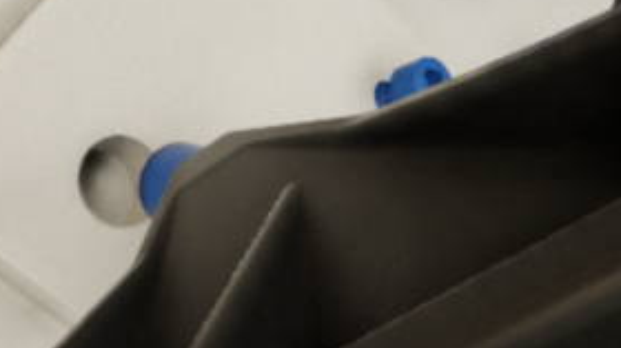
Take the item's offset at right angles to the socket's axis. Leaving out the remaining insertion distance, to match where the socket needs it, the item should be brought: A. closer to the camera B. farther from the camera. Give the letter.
A

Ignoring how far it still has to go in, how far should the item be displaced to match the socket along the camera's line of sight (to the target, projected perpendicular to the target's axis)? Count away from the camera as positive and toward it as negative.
-8.9 mm

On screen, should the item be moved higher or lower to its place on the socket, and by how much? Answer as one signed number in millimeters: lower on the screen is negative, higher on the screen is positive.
+4.0 mm

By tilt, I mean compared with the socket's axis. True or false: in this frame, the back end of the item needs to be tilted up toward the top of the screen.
True

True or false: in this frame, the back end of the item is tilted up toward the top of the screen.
False

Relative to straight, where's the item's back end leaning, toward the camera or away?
It's leaning toward the camera.

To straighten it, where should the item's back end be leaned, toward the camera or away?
It should be leaned away from the camera.
